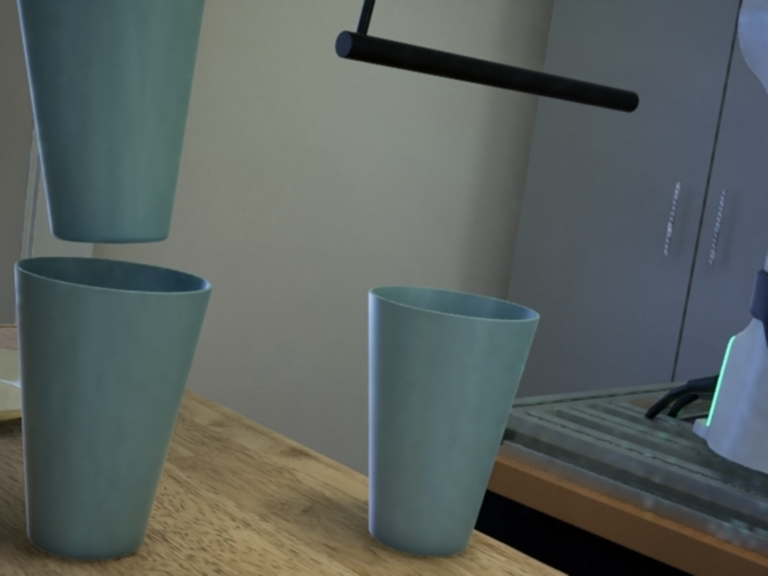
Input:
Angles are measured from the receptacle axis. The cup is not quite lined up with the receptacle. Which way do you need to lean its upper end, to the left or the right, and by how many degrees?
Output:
To the right, 6°

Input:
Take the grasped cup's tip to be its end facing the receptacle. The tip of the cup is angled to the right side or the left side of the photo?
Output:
It is angled to the right side.

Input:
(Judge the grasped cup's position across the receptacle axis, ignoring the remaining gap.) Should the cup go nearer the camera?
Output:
Yes

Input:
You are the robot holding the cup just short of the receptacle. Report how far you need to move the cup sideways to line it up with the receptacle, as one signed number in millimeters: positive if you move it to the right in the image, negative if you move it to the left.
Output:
+4 mm

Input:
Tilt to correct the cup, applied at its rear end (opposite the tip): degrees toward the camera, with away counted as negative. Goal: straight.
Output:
2°

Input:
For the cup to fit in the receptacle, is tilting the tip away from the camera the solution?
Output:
Yes
